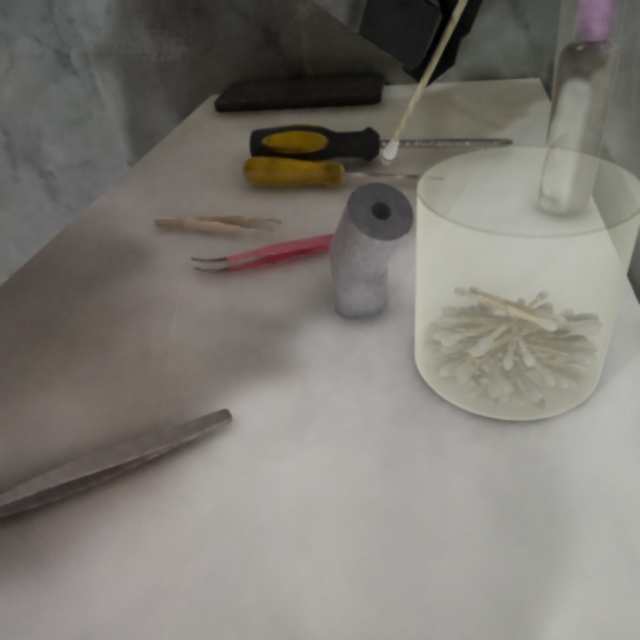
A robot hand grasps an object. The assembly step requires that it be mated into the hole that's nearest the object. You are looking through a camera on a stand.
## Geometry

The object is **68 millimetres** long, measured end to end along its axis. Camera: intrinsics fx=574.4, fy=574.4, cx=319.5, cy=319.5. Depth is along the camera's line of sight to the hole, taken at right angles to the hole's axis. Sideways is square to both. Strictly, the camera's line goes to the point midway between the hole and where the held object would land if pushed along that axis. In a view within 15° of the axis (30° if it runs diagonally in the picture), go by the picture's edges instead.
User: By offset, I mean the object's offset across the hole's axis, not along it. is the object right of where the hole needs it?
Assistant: no

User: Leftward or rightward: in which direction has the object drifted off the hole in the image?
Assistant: Leftward
